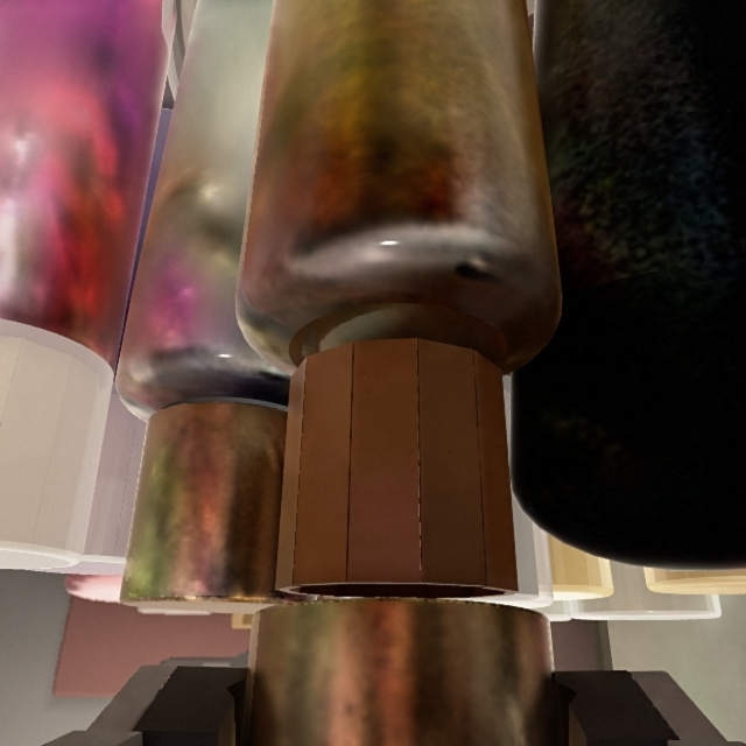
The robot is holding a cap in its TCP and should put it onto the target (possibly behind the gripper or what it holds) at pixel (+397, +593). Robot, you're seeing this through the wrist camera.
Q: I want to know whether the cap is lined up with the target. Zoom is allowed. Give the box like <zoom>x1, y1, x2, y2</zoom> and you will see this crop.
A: <zoom>160, 286, 620, 746</zoom>
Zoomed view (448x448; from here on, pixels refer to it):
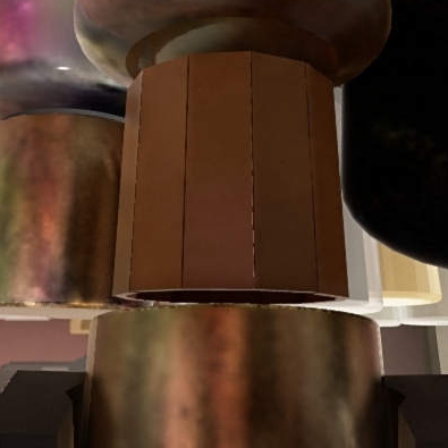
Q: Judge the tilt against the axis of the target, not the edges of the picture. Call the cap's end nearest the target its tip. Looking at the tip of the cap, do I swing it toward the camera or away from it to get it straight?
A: Toward
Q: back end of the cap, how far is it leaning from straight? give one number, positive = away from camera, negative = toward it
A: -5.3°
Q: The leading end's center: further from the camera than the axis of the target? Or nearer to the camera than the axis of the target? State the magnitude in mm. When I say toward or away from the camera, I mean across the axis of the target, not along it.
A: Unclear from this view: somewhere between 9.0 mm nearer and 2.0 mm further. I'd look again from closer, or from another side.
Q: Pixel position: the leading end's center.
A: [233, 325]
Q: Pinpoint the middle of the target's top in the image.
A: [231, 299]
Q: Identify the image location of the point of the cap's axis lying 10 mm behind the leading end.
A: [233, 405]
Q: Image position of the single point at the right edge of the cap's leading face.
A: [376, 326]
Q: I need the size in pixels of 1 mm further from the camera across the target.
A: 0.4
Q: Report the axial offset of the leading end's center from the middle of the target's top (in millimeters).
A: 3.5 mm
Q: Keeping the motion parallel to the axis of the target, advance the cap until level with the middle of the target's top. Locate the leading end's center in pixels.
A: [233, 298]
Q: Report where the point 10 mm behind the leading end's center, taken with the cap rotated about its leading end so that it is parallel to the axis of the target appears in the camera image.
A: [234, 404]
